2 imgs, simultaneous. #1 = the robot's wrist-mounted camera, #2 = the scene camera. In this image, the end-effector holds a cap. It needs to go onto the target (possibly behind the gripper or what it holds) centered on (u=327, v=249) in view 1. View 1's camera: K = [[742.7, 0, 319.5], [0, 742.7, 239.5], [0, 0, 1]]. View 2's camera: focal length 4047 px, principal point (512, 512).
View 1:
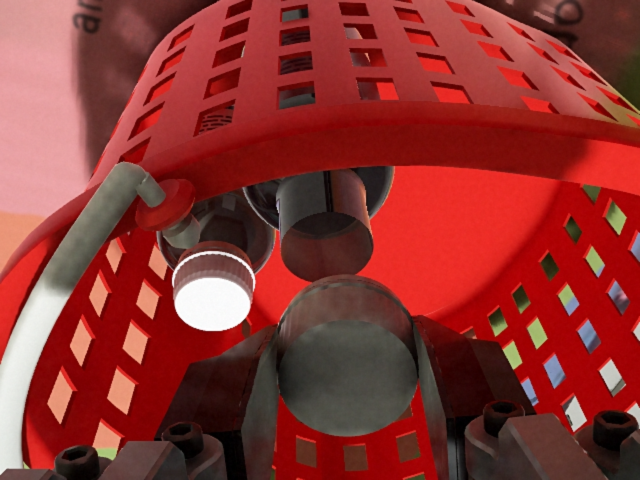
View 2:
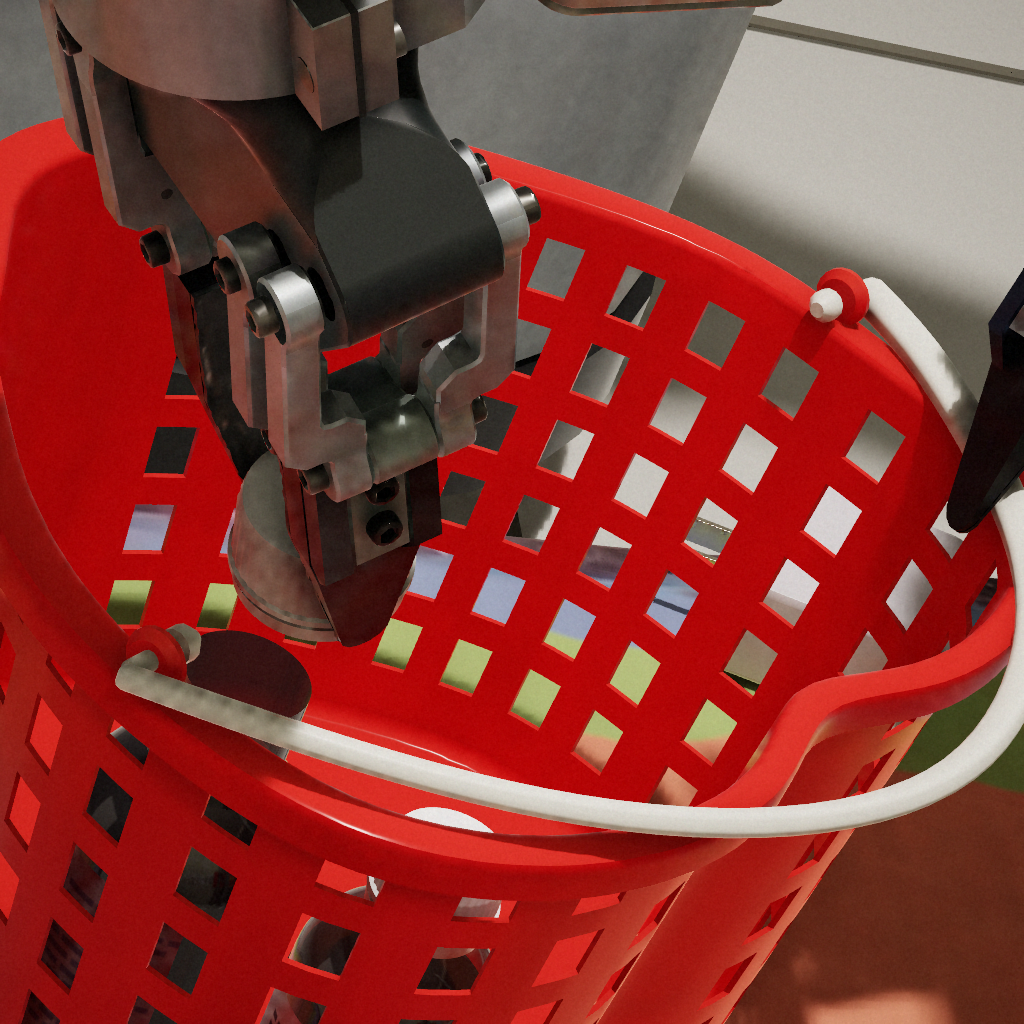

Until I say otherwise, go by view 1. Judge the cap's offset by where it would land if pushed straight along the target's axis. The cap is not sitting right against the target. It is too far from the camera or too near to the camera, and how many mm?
Too far from the camera, by 8 mm.
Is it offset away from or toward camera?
Away
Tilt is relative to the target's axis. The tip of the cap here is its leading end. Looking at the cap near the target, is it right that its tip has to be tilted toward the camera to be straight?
Yes
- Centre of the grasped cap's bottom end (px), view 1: (345, 331)
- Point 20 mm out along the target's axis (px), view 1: (335, 309)
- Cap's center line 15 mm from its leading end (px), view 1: (347, 369)
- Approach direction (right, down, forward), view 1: [-0.07, -0.63, 0.77]
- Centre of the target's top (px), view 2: (247, 674)
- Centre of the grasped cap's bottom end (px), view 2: (319, 575)
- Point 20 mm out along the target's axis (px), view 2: (283, 582)
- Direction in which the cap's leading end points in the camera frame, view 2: [-0.12, 0.67, 0.74]
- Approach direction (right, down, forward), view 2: [-0.32, 0.76, 0.56]
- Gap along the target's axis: 19 mm
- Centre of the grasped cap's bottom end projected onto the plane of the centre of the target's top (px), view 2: (285, 661)
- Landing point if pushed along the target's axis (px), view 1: (337, 274)
